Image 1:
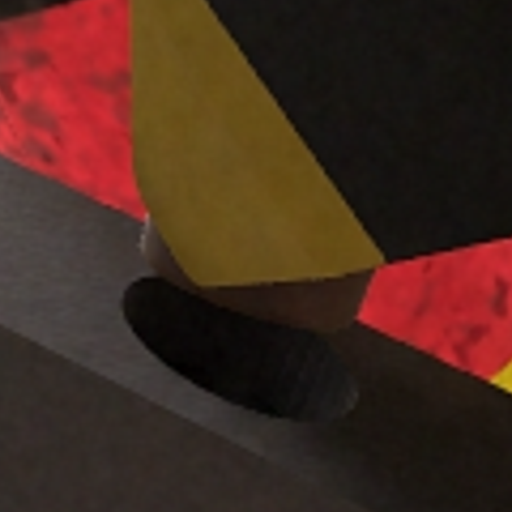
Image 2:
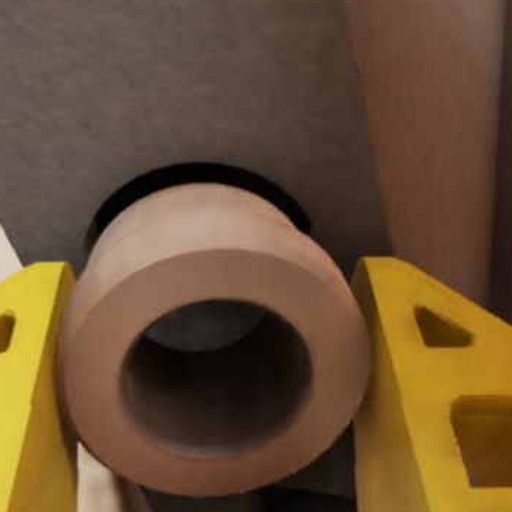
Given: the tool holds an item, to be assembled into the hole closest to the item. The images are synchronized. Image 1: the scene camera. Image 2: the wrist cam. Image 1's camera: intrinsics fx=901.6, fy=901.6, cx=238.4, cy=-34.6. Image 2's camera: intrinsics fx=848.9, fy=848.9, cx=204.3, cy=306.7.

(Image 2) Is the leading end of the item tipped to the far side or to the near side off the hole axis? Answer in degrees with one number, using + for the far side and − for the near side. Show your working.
If it were straight, the item would be seen about 37° from end-on
It's seen about 29° from end-on
Its back end leans 37 - 29 = 8° to the near side, so its leading end points to the far side
Answer: 8
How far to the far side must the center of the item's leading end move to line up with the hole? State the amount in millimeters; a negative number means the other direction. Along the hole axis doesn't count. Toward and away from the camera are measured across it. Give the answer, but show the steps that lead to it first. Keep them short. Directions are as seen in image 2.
Image 2: leading end at x=198, y=285, hole at x=201, y=267
Image 1: leading end at x=245, y=288, hole at x=239, y=339
Let g be the gap along the axis, d the offset away from image 2's camera, and s the offset to the right in image 2
s ≈ -0.3 mm
In image 2 it looks 2.3 mm out along the axis: 0.58 g + 0.81 d = 2.3
In image 1 it looks 6.1 mm out along the axis: 0.92 g - 0.14 d + 0.37 s = 6.1
Solving: g = 6.5 mm, d = -1.8 mm
Answer: 1.8
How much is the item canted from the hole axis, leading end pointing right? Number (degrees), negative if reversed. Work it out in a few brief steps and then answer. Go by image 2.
Leading end at x=198, y=285
20 mm back along its center line: x=214, y=372
If it were straight, that would be at x=194, y=392
The difference has a component of 19.3 px right
At about 8.98 px/mm, that's 19.3 / 8.98 = 2.1 mm
Its back end leans asin(2.1 / 20) = 6° that way, so its leading end points left
Answer: -6
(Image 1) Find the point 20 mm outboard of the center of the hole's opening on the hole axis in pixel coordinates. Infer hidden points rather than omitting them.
x=295, y=199
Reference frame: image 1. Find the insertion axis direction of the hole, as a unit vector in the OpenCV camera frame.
[-0.36, 0.93, 0.04]
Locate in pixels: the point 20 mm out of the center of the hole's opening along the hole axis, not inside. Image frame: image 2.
x=198, y=365
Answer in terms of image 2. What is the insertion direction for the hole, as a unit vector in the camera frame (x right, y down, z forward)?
[0.02, -0.62, 0.79]
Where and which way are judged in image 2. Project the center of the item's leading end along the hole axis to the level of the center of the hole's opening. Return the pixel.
x=199, y=257
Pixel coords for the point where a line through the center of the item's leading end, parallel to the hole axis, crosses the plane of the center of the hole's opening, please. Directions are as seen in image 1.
x=227, y=333
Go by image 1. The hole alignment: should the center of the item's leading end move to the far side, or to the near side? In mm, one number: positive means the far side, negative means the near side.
-0.3
